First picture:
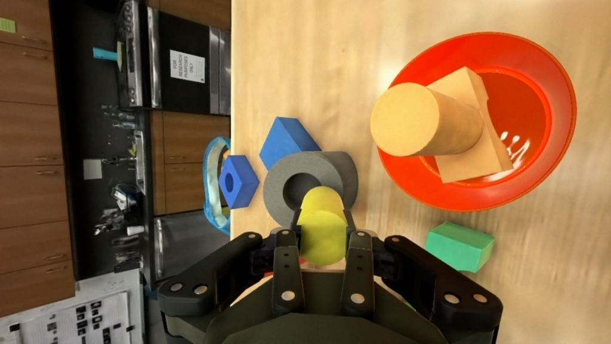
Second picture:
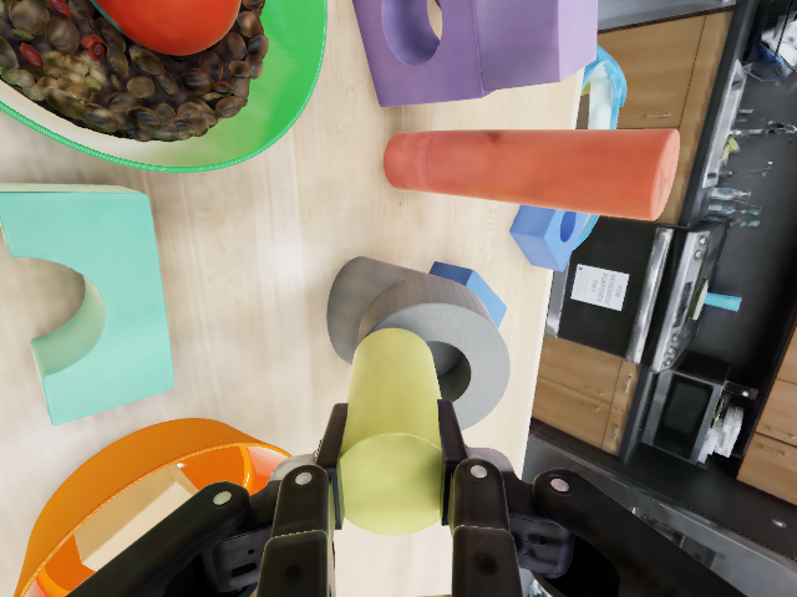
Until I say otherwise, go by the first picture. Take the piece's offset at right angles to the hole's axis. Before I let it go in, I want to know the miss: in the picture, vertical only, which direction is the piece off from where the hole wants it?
Down

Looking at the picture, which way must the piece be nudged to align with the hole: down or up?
Up

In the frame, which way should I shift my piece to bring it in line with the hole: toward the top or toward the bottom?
top

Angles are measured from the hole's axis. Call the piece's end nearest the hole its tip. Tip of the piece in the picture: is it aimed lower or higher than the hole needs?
higher

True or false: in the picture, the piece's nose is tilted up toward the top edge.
True

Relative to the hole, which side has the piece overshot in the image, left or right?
Right
